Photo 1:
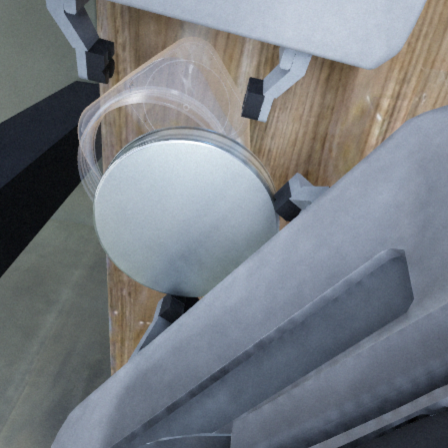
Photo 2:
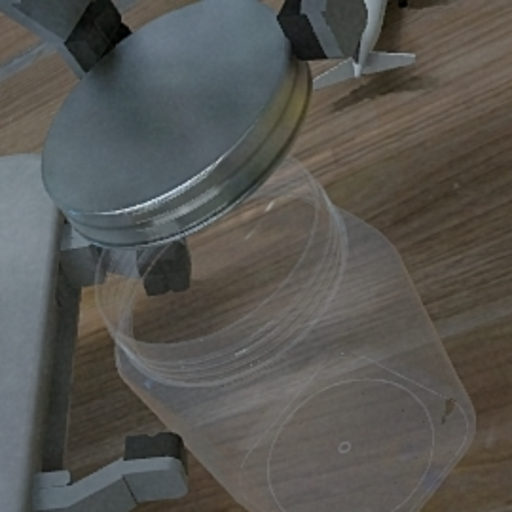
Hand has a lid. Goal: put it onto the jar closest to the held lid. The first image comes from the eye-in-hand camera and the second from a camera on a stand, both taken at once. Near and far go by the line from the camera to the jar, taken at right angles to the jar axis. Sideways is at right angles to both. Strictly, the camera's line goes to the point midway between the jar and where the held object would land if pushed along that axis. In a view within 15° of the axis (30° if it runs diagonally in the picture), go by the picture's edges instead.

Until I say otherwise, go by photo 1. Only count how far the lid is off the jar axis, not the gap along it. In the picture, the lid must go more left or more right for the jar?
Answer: More left
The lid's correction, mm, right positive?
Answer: -22.9 mm
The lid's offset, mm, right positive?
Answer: 22.9 mm
